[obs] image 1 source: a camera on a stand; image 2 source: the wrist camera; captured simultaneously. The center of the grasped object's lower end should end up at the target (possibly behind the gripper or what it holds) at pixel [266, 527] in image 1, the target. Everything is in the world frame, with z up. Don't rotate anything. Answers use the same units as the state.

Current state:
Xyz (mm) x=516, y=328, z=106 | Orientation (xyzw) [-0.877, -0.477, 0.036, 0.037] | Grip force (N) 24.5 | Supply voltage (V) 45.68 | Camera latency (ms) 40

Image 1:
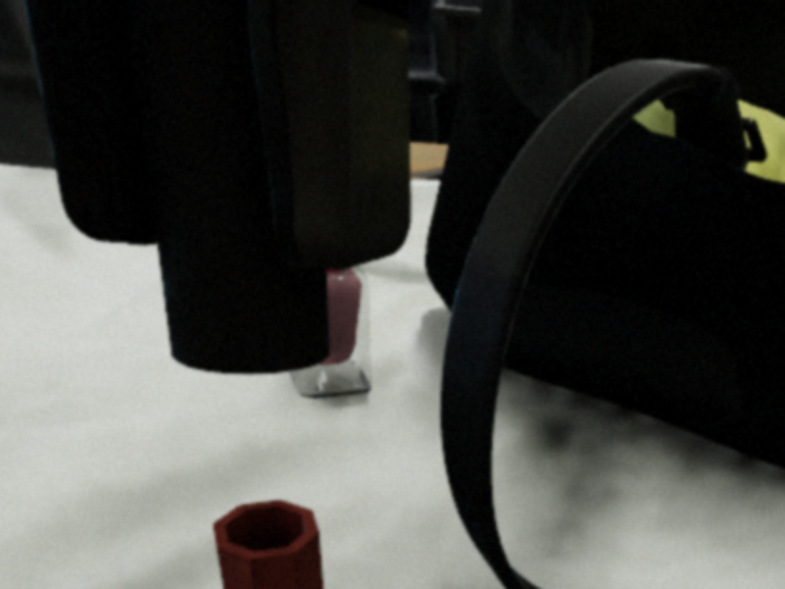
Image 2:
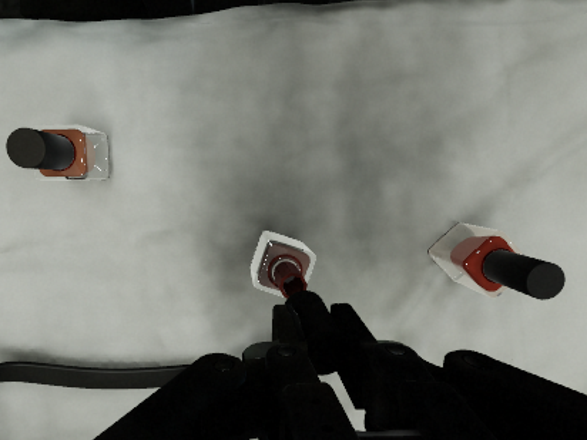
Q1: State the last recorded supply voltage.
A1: 45.68 V

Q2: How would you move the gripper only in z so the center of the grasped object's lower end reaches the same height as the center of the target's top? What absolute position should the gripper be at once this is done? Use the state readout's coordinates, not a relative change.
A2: x=516, y=328, z=86

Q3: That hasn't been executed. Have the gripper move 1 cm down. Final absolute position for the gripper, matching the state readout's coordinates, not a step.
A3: x=516, y=328, z=96
